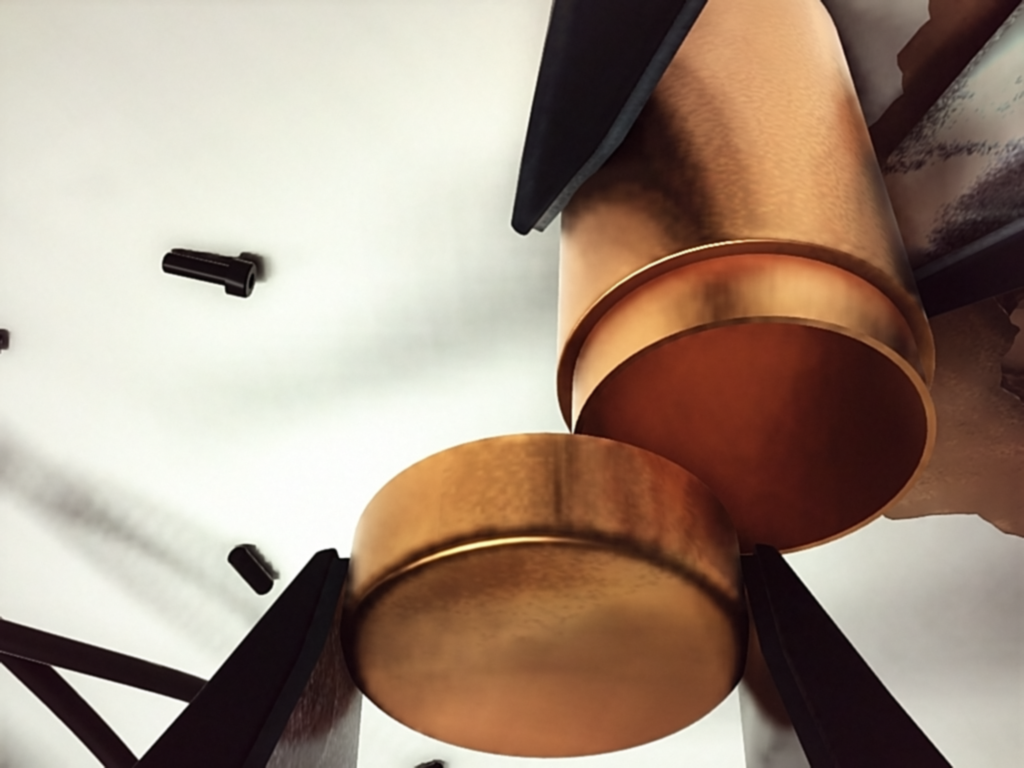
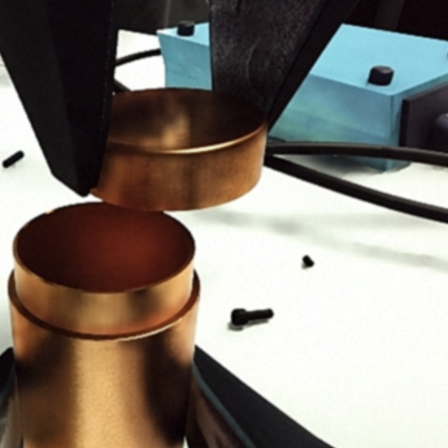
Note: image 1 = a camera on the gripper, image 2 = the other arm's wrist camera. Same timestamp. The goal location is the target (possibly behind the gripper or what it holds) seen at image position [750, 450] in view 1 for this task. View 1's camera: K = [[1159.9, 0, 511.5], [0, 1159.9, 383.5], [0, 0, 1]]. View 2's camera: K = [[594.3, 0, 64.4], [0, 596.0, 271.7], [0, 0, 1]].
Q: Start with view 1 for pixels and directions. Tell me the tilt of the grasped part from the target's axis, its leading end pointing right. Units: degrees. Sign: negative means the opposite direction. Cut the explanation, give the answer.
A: -1
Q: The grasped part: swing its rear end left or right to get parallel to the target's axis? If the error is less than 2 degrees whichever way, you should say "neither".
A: neither
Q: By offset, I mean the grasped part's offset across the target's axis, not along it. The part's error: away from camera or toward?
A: Away from the camera.
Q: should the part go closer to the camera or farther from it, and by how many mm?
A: closer to the camera, 6.5 mm
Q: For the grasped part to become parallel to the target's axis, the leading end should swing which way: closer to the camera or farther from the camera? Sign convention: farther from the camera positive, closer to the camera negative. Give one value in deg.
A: 0
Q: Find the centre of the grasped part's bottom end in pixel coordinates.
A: (544,560)
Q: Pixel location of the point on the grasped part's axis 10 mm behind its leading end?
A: (544,661)
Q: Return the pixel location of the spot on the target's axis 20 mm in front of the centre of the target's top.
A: (777,653)
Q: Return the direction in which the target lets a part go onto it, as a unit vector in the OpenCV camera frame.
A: [0.05, -0.70, 0.71]
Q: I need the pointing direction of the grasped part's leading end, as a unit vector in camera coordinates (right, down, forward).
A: [0.02, -0.70, 0.71]
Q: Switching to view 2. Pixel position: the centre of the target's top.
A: (103,241)
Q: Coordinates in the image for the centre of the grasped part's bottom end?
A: (165,169)
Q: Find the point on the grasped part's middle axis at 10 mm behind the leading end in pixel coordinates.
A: (167,115)
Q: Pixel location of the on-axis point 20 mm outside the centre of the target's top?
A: (103,124)
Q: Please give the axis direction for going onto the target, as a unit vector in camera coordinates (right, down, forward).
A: [0.03, 0.84, 0.54]
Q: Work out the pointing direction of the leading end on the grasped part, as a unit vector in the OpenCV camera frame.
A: [0.06, 0.83, 0.55]
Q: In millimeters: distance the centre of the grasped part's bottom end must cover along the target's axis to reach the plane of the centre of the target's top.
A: 6.1 mm
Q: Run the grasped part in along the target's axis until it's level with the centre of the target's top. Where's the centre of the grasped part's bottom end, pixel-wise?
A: (163,200)
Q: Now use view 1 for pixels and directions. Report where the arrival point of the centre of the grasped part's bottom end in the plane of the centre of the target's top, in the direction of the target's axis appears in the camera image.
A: (546,506)
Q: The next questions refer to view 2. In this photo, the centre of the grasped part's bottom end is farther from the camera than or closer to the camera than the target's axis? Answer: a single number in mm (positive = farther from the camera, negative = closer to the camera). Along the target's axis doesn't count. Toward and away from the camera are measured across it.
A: 16.1
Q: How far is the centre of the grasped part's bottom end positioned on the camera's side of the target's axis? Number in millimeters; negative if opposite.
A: -16.1
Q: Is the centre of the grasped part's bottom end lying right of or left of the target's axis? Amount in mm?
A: right, 10.4 mm
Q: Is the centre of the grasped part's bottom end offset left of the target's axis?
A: no
